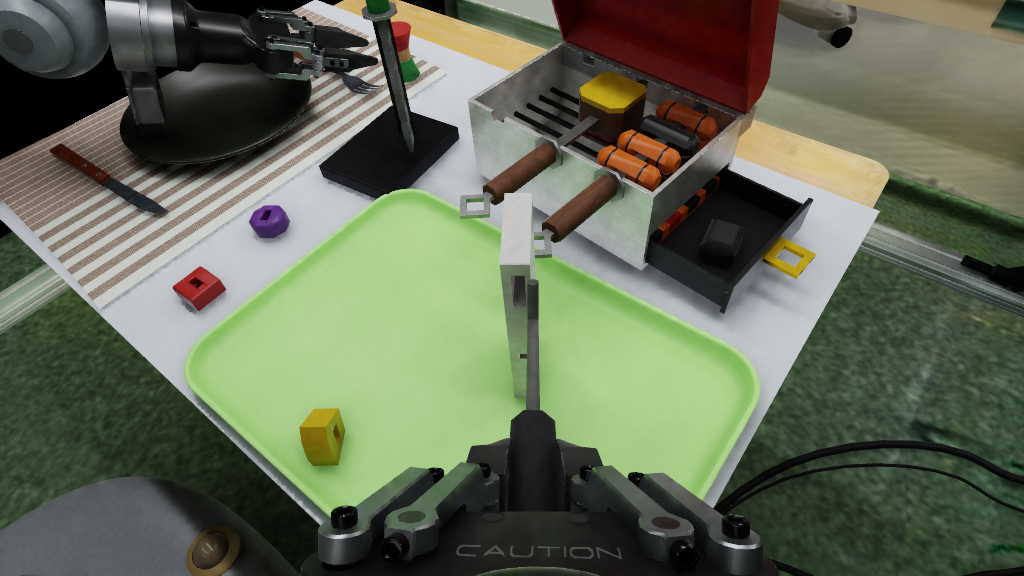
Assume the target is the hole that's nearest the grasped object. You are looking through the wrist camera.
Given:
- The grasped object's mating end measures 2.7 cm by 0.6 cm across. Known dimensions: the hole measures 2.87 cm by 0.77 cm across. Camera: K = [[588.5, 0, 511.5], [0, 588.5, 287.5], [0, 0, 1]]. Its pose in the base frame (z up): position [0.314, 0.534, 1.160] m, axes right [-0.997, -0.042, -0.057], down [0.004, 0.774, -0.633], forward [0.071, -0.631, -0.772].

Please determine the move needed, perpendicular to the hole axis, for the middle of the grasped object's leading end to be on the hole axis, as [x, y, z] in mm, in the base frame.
[8.6, 0.0, -9.5]
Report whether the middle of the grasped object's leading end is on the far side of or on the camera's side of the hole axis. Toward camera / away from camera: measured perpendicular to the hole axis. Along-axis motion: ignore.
Camera's side
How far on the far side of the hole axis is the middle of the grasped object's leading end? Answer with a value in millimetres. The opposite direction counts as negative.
-10.0
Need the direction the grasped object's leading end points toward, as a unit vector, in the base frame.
[0.03, -0.91, -0.42]
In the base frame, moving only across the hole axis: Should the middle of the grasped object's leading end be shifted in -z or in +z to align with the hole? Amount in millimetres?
-z, 9.5 mm
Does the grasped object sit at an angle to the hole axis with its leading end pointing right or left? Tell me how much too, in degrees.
Left, 0.3°
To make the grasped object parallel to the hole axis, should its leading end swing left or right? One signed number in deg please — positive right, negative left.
0.3
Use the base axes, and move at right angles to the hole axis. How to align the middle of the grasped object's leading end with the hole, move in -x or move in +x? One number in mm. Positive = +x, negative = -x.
8.6
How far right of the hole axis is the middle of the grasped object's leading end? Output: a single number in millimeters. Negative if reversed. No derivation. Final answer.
8.0
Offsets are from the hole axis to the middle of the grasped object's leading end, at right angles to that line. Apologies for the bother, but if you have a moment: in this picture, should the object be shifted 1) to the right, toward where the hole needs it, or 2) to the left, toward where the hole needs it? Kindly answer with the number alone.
2
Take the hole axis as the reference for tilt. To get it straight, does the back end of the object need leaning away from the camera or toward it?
Away from the camera
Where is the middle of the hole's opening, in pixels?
(518, 292)
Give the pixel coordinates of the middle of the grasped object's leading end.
(533, 301)
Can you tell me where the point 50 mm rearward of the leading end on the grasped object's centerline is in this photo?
(532, 351)
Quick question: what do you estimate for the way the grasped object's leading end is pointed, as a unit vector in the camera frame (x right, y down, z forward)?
[0.03, -0.44, 0.90]
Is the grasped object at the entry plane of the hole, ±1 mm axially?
No
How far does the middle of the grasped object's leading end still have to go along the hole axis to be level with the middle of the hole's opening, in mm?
14.3 mm
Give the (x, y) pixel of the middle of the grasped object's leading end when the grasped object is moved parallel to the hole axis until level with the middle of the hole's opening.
(533, 281)
